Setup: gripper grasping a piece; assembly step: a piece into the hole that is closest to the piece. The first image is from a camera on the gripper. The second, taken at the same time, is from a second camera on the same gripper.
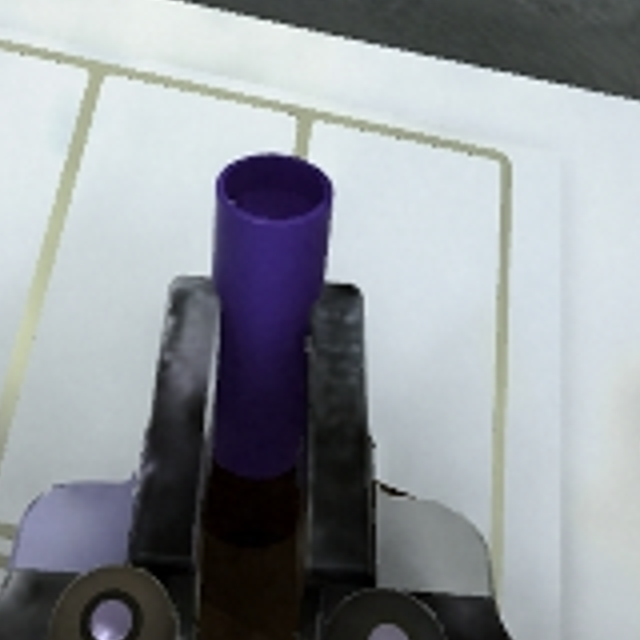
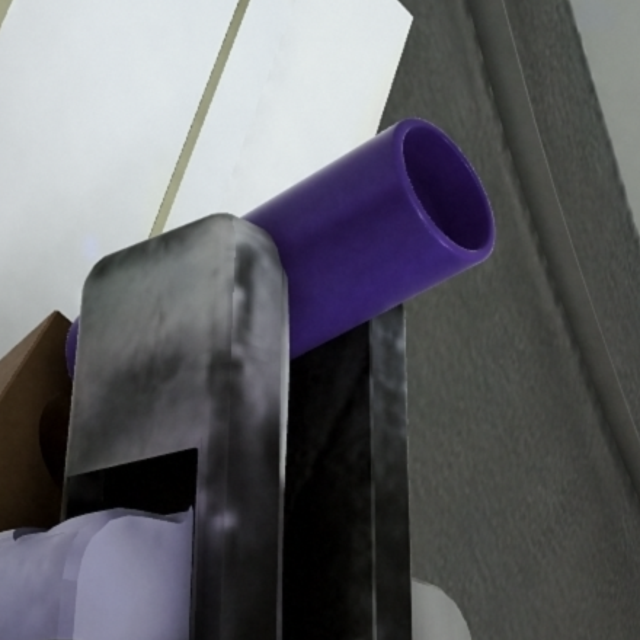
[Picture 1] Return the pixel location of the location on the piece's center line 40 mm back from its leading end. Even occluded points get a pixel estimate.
(272, 212)

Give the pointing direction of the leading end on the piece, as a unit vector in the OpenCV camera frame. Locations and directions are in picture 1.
[-0.04, 0.86, 0.51]

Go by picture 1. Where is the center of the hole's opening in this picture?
(251, 500)

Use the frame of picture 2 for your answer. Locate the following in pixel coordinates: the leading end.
(118, 370)

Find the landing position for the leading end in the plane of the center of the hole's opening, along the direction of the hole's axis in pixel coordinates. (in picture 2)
(96, 388)

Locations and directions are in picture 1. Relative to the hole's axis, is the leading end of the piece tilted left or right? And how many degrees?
Left, 3.2 degrees

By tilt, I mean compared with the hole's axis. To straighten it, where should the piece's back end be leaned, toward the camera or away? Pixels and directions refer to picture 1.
It should be leaned away from the camera.

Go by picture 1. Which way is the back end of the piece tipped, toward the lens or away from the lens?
Toward the lens

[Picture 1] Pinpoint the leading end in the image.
(256, 436)

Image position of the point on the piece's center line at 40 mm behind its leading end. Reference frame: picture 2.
(411, 206)

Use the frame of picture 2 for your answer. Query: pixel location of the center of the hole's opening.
(102, 454)

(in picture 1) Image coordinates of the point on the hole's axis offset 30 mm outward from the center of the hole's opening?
(249, 317)

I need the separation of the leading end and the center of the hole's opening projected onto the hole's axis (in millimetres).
3.8 mm

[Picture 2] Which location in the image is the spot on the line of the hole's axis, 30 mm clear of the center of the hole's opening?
(295, 302)

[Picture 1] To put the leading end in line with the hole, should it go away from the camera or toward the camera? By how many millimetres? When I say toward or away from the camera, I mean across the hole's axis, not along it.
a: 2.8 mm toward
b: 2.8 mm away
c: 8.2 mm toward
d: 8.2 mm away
c

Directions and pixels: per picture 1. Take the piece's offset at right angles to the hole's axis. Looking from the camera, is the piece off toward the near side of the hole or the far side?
Far side

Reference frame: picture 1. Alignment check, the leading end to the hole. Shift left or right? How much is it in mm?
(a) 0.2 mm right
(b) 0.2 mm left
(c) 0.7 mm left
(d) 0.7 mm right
c

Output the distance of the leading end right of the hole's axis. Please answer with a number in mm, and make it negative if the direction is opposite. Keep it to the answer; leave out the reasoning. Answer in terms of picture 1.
0.7

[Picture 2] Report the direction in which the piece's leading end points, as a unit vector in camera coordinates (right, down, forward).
[-0.71, 0.45, 0.54]

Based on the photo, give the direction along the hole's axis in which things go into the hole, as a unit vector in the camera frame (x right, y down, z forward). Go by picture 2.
[-0.65, 0.58, 0.50]

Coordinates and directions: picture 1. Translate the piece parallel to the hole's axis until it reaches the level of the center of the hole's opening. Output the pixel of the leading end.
(256, 457)
